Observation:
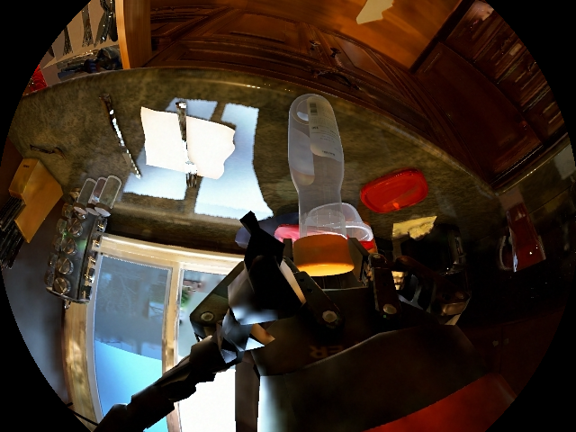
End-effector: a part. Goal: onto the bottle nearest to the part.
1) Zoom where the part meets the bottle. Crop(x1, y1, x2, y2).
crop(280, 190, 380, 290)
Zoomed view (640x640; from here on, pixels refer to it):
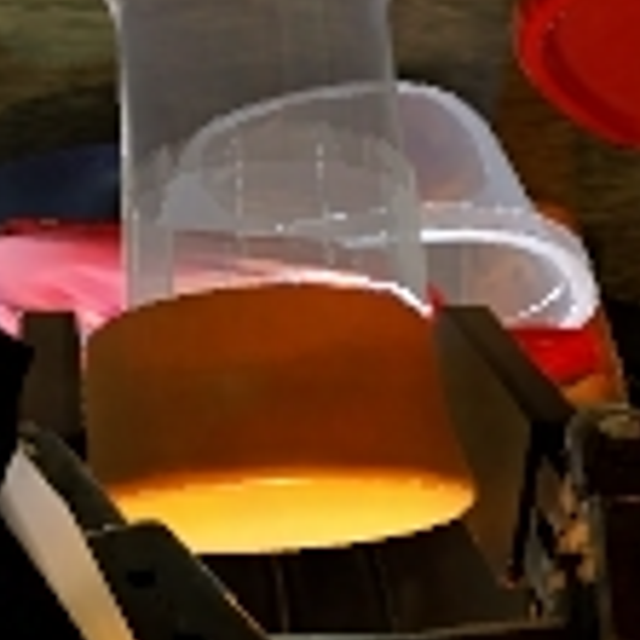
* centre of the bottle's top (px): [277, 327]
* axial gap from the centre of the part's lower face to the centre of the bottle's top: 2.9 mm
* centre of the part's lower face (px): [258, 343]
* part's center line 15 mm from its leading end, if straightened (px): [263, 455]
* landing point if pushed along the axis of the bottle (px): [257, 321]

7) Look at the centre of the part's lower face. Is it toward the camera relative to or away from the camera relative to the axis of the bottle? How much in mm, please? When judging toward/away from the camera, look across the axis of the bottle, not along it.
Hard to tell from this view: probably between 12.0 mm toward and 1.0 mm toward. A closer look or another angle would help.
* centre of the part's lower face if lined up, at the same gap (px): [278, 348]
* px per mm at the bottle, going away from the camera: 2.4
